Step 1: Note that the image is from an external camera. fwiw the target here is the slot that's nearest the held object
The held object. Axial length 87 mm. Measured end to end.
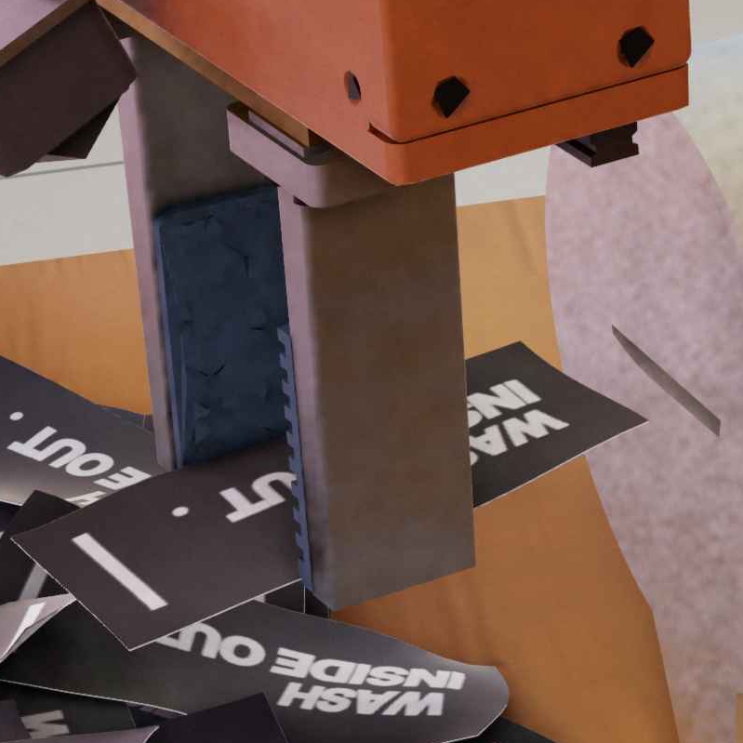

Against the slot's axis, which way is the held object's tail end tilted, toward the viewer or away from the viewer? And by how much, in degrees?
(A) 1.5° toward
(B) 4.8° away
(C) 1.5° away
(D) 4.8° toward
D
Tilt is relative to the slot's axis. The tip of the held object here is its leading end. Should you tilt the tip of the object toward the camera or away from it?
toward
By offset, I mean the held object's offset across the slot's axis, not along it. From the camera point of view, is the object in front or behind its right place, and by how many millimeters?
Behind, 5.6 mm
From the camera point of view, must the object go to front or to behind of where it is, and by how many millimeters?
To front, 5.6 mm
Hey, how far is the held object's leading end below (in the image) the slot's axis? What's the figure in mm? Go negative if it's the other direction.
-2.5
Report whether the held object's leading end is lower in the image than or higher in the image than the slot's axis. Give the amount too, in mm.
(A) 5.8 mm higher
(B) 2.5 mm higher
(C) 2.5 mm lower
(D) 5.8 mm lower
B
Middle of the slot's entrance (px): (665, 381)
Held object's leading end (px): (588, 383)
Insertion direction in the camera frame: [0.93, -0.22, 0.30]
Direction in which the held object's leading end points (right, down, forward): [0.86, -0.33, 0.38]
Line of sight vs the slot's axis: 70.8°
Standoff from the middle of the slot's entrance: 9.9 mm
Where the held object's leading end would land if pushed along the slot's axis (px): (649, 368)
